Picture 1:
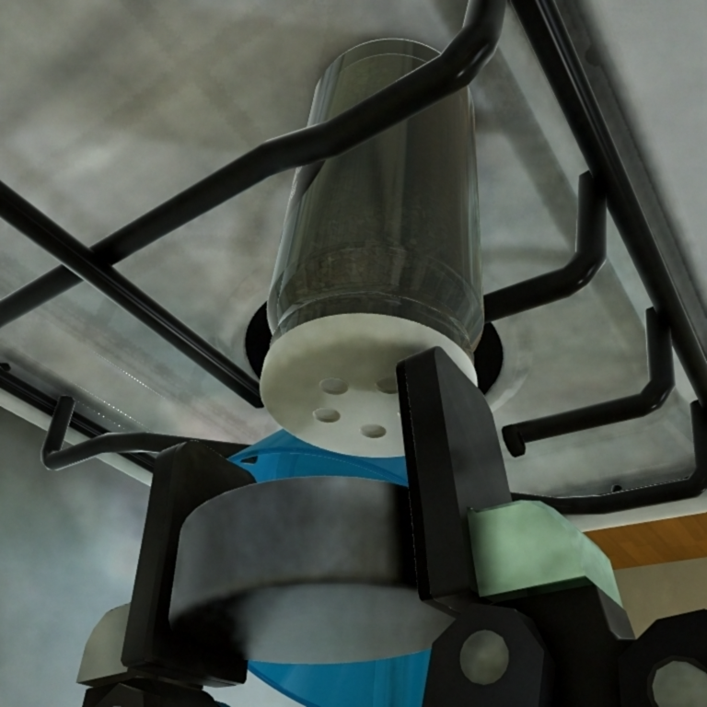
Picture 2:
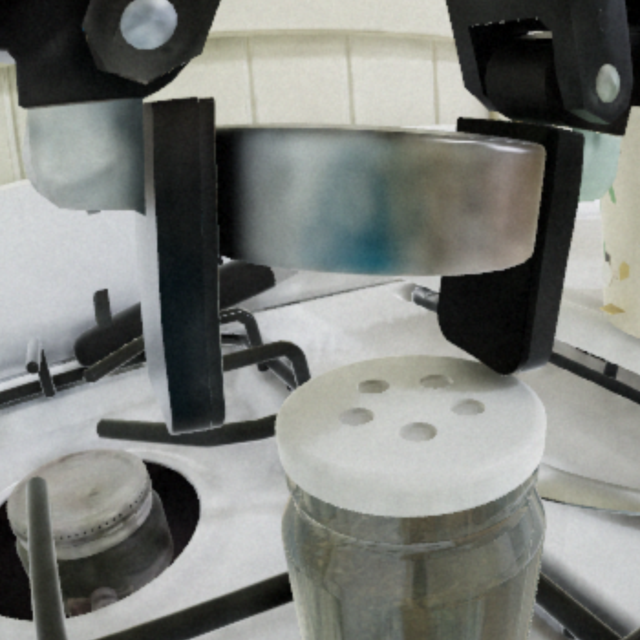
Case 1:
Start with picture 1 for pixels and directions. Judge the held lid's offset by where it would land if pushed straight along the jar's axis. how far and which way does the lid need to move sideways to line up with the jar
5 mm right
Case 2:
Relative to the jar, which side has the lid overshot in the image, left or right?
Left
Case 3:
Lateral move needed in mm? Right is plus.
5 mm
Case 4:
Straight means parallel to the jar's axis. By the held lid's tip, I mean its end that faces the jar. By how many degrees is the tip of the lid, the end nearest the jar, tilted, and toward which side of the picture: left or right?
6.3° to the left
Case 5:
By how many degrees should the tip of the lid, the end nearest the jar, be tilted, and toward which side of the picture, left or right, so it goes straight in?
6.3° to the right
